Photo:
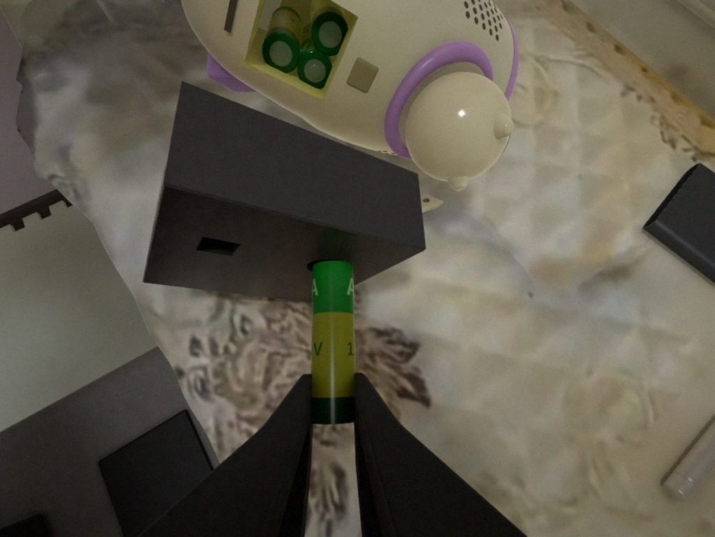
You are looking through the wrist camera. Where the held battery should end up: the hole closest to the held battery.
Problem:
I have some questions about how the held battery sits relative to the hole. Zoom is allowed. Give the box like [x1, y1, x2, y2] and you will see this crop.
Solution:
[180, 210, 440, 470]
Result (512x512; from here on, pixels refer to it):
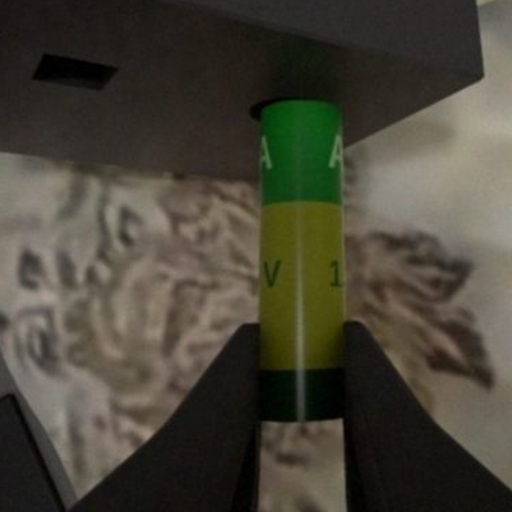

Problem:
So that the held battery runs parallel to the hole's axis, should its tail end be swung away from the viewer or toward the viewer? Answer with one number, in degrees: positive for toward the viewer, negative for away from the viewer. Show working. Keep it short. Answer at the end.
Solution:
If it were straight, the held battery would be seen about 69° from end-on
It's seen about 71° from end-on
Its tail end leans 71 - 69 = 2° away from the viewer, so its leading end points toward the viewer
So: 2

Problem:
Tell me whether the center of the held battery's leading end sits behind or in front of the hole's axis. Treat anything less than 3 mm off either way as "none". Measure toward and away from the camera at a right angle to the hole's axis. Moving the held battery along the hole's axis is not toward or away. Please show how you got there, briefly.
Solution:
Leading end at (301, 105), hole at (291, 112)
Gap along the axis ≈ 1.7 mm
Pushed straight in, it lands at (301, 96)
Its miss has a component of 16.1 px toward the viewer
Scale that way ≈ 1.97 px/mm
Offset = 16.1 / 1.97 = 8.2 mm
So: In front

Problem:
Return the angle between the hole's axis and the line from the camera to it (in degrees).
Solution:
70 degrees

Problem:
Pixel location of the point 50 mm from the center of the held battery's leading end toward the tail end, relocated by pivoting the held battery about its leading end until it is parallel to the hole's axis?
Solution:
(304, 416)
